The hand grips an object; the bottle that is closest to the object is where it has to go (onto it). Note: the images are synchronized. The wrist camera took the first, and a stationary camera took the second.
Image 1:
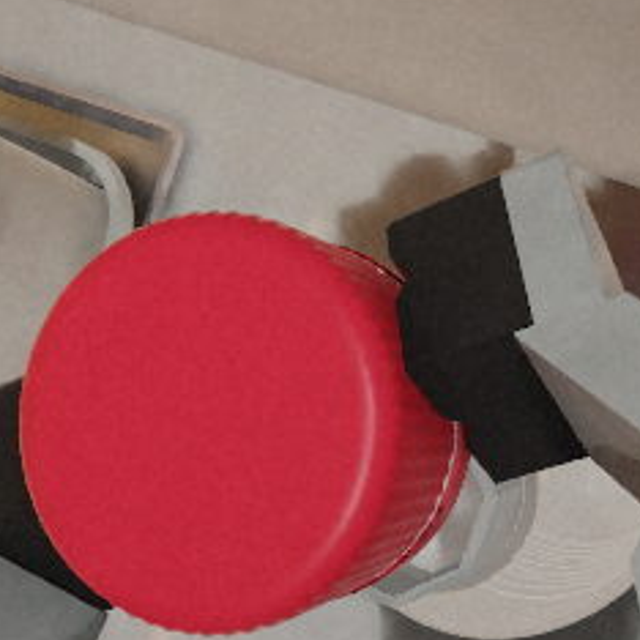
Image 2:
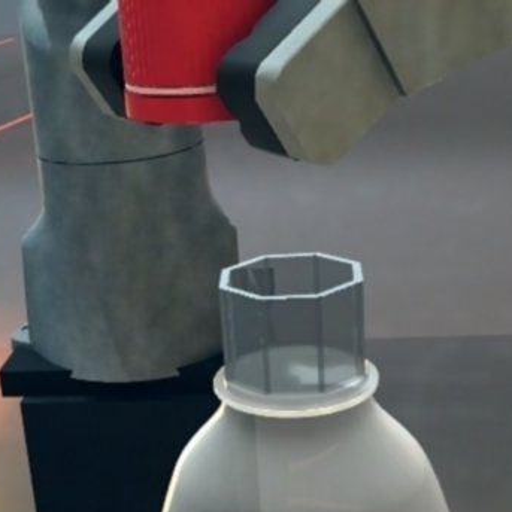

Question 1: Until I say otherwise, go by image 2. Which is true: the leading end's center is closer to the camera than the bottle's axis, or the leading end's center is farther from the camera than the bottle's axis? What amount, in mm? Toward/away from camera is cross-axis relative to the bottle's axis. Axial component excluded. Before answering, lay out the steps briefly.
Image 2: leading end at [222, 107], bottle at [290, 274]
Image 1: leading end at [303, 420], bottle at [389, 498]
Let g be the gap along the axis, d the offset away from image 2's camera, and s the offset to the right in image 2
s ≈ -9.7 mm
In image 2 it looks 28.1 mm out along the axis: 0.95 g + 0.31 d + 0.01 s = 28.1
In image 1 it looks 5.5 mm out along the axis: 0.31 g - 0.79 d + 0.53 s = 5.5
Solving: g = 30.2 mm, d = -1.6 mm
=> 1.6 mm closer

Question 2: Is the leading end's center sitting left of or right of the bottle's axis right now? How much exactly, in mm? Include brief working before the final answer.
Leading end at [222, 107], bottle at [290, 274]
Gap along the axis ≈ 30.1 mm
Pushed straight on, it lands at [234, 281]
Its miss has a component of 55.9 px left
Scale that way ≈ 5.78 px/mm
Offset = 55.9 / 5.78 = 9.7 mm
=> 9.7 mm left

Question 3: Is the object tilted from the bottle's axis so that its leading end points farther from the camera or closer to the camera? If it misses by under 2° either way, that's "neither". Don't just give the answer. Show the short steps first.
Leading end at [222, 107]
10 mm back along its center line: [218, 44]
If it were straight, that would be at [218, 44]
The difference has a component of 0.0 px farther from the camera
At about 0.76 px/mm, that's 0.0 / 0.76 = 0.0 mm
Its back end leans asin(0.0 / 10) = 0° that way
=> neither
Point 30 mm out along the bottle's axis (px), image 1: [289, 526]
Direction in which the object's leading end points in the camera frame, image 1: [0.31, 0.04, 0.95]
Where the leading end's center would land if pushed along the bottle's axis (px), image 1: [400, 417]

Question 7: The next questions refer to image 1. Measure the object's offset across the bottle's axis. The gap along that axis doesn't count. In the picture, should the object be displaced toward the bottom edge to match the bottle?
Yes

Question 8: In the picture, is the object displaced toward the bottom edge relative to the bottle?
No
